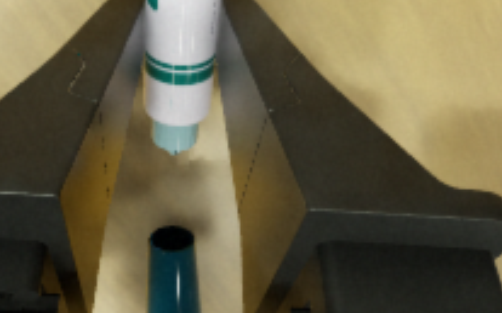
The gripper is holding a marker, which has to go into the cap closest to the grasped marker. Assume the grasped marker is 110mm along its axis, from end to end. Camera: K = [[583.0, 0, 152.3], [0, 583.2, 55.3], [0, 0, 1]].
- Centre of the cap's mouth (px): (171,238)
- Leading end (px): (173,153)
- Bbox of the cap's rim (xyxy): [150, 226, 192, 250]
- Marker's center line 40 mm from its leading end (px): (181,19)
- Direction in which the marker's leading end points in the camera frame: [-0.03, 0.86, 0.52]
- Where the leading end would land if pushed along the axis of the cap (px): (177,251)
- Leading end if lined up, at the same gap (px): (168,143)

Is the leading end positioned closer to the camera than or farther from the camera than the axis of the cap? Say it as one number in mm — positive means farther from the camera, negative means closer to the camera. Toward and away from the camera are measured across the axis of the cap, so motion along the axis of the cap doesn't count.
-6.3

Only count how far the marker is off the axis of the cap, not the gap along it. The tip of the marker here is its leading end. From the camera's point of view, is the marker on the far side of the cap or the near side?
The near side

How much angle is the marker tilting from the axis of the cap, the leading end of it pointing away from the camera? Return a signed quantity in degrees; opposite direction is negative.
15

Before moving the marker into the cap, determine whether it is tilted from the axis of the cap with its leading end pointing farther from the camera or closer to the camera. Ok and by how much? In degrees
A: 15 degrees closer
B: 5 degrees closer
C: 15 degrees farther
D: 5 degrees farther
C

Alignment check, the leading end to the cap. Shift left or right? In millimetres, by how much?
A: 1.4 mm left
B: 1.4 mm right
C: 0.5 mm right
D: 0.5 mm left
A
